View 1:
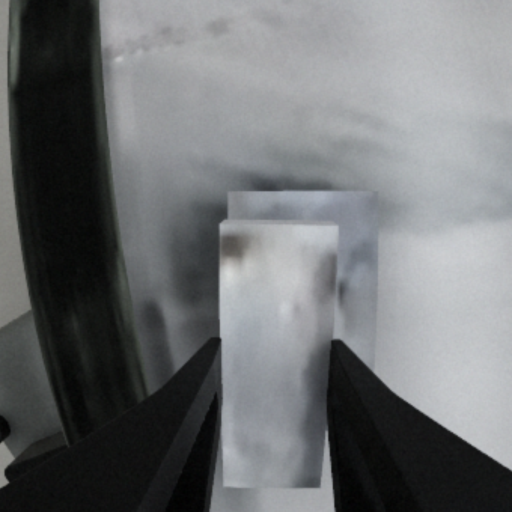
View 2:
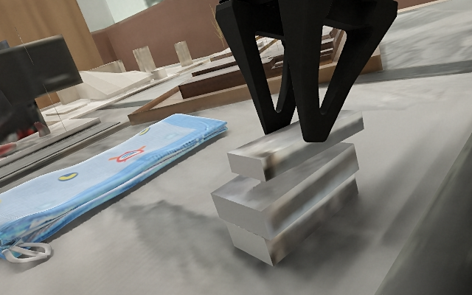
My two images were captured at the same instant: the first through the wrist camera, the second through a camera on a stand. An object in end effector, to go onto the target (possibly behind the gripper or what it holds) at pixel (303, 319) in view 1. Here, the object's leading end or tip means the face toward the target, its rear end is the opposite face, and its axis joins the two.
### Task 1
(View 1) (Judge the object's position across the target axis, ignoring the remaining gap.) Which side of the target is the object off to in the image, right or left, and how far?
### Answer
Left, 10.0 mm
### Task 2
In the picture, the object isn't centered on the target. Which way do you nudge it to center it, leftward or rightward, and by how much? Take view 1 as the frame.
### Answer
Rightward, 10.0 mm
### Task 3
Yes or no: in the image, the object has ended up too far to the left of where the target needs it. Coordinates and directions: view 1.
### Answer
Yes
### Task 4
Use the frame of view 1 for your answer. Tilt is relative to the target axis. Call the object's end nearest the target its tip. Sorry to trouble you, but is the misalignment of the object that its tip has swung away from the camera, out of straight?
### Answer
No
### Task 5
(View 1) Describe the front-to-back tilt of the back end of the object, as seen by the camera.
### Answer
Leaning away from the camera
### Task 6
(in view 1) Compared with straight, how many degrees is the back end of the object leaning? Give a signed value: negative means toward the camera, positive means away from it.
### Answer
+4.9°
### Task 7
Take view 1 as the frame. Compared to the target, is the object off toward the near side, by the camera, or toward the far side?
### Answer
Toward the far side, 8.0 mm.
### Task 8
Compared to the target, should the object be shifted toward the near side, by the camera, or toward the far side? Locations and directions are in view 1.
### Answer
Toward the near side, 8.0 mm.
